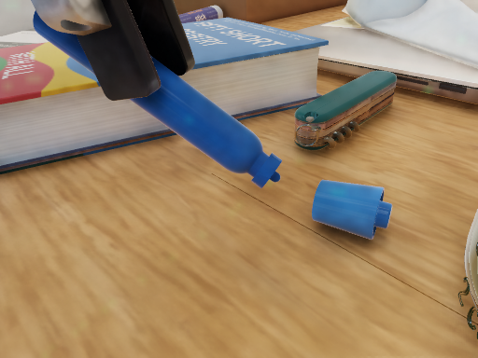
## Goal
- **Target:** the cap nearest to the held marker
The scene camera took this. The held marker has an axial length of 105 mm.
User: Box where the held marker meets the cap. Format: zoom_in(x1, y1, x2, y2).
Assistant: zoom_in(160, 100, 330, 270)
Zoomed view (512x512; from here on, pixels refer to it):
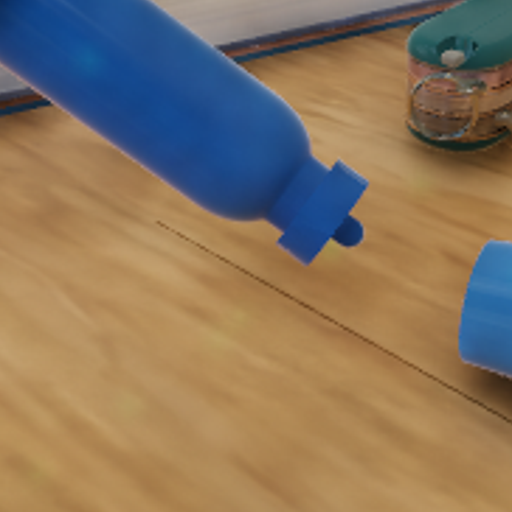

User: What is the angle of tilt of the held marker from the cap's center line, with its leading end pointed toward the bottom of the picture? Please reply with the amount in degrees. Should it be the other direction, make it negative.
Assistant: +24

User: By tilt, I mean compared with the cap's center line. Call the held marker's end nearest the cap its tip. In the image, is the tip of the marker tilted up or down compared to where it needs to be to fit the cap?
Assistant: down

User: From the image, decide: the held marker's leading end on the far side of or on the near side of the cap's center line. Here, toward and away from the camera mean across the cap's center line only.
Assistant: Near side

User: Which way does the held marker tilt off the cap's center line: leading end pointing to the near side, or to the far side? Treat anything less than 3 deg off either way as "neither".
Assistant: Far side

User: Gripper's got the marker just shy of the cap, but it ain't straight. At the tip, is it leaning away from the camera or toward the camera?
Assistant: Away

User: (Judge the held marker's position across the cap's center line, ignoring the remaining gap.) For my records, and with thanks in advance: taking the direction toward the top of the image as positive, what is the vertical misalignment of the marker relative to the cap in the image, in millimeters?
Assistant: +4.0 mm
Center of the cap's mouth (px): (477, 300)
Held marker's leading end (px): (361, 241)
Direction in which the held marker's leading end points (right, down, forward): [0.80, 0.59, -0.02]
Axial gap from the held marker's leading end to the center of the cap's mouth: 14.1 mm
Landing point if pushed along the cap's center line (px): (474, 266)
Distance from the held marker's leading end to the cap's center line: 7.0 mm
